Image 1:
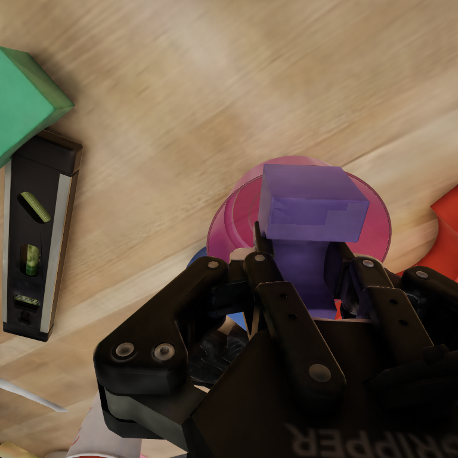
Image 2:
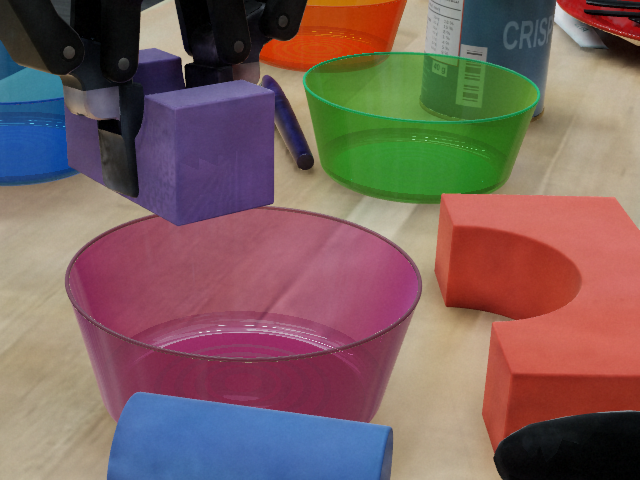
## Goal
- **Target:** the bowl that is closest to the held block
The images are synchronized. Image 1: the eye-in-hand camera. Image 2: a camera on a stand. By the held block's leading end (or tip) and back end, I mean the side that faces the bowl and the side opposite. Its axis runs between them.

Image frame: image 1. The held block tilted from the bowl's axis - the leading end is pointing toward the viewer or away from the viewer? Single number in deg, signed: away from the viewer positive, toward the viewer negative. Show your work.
Leading end at (291, 231)
30 mm back along its center line: (301, 265)
If it were straight, that would be at (300, 268)
The difference has a component of 2.2 px toward the viewer
At about 1.64 px/mm, that's 2.2 / 1.64 = 1.3 mm
Its back end leans asin(1.3 / 30) = 2° that way, so its leading end points away from the viewer
Final answer: 2
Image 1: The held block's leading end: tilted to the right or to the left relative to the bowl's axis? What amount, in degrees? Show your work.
Leading end at (291, 231)
30 mm back along its center line: (301, 265)
If it were straight, that would be at (300, 268)
The difference has a component of 1.5 px to the right
At about 2.22 px/mm, that's 1.5 / 2.22 = 0.7 mm
Its back end leans asin(0.7 / 30) = 1° that way, so its leading end points to the left
Final answer: Left, 1°
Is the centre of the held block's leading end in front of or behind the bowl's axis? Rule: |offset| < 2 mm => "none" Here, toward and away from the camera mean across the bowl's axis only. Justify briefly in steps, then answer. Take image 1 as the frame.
Image 1: leading end at (291, 231), bowl at (296, 250)
Image 2: leading end at (166, 184), bowl at (245, 272)
Let g be the gap along the axis, d the offset away from image 1's camera, and s the offset to the right in image 1
s ≈ -0.4 mm
In image 1 it looks -10.9 mm out along the axis: 0.63 g + 0.78 d = -10.9
In image 2 it looks 29.4 mm out along the axis: 0.9 g - 0.25 d + 0.35 s = 29.4
Solving: g = 23.6 mm, d = -33.1 mm
Final answer: In front
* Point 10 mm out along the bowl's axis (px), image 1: (299, 260)
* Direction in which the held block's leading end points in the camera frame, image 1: [0.01, -0.52, 0.86]
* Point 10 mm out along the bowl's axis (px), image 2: (245, 245)
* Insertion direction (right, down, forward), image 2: [-0.04, 0.91, 0.41]
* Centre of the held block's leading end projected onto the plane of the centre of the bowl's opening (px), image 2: (167, 247)
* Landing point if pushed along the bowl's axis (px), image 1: (285, 209)
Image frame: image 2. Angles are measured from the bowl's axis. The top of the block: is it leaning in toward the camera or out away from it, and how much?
Out away from the camera, 3 degrees
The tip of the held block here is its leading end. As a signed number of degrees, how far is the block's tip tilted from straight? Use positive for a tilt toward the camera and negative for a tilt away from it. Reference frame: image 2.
+3°
